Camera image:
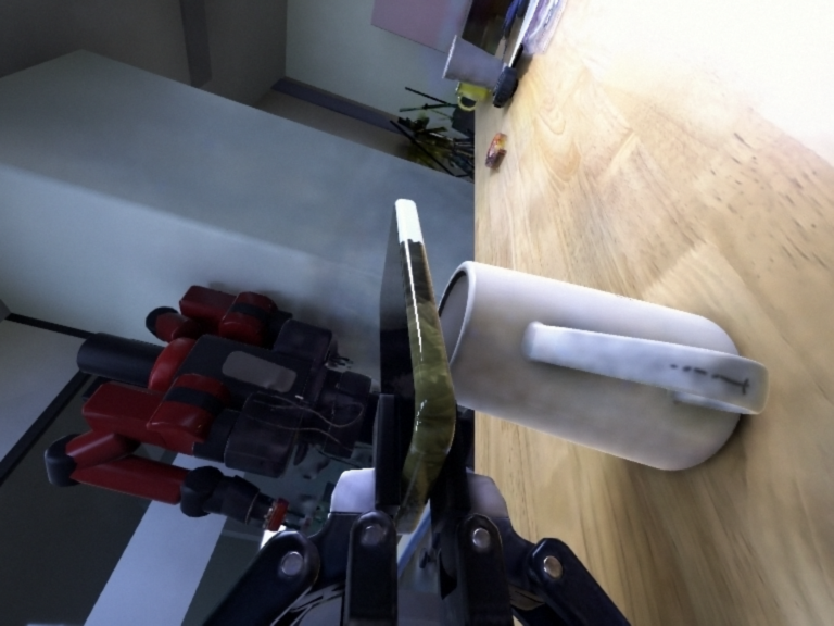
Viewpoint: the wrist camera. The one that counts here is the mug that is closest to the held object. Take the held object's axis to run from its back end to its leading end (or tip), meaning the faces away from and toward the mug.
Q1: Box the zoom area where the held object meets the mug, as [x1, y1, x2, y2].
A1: [120, 176, 570, 626]
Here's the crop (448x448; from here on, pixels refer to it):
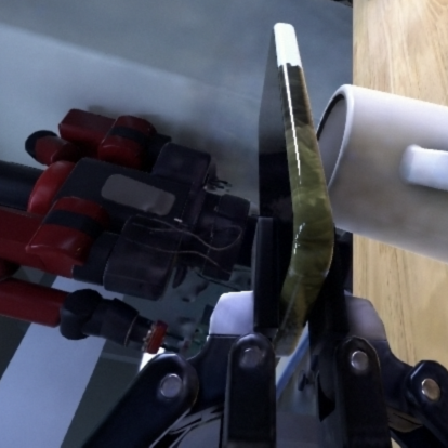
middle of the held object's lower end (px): (294, 156)
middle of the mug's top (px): (323, 149)
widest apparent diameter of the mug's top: 138 px
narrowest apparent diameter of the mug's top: 31 px
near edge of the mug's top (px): (341, 153)
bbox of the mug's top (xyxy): [302, 84, 349, 216]
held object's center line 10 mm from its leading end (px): (273, 154)
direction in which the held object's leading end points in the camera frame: [0.98, 0.09, 0.18]
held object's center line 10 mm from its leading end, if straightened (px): (273, 150)
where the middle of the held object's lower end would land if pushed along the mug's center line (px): (325, 165)
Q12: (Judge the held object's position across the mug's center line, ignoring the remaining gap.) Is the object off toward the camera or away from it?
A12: toward
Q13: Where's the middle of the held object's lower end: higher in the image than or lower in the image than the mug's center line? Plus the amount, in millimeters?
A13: 6.9 mm lower
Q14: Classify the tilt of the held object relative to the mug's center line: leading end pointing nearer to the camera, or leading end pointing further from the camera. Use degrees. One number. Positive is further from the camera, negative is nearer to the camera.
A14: 2
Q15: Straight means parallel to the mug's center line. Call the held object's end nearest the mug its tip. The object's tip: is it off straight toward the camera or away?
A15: Away, by 2°.
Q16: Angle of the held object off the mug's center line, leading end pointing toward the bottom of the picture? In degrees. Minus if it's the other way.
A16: -11
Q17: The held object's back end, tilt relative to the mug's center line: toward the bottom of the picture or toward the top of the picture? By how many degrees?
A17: 11° down
